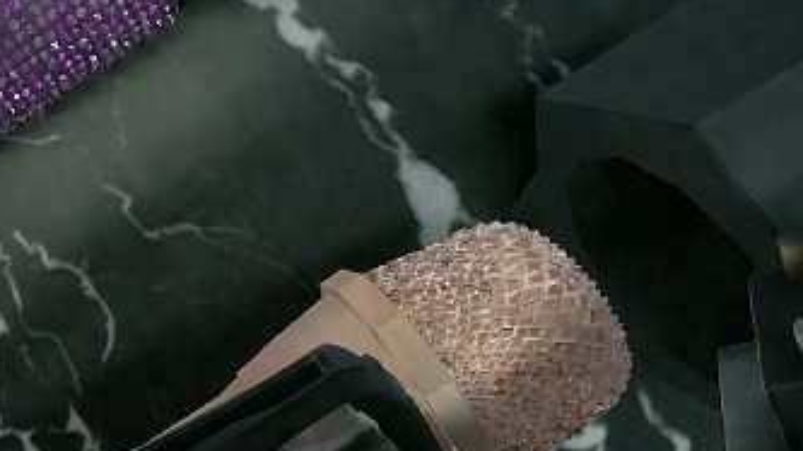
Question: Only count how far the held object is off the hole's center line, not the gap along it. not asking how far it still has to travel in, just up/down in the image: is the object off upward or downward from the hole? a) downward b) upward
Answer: b

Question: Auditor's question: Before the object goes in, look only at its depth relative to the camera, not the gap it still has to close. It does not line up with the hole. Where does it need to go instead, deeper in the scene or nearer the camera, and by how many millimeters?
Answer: Deeper in the scene, 9.4 mm

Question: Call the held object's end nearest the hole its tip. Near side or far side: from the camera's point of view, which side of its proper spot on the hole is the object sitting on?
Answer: Near side
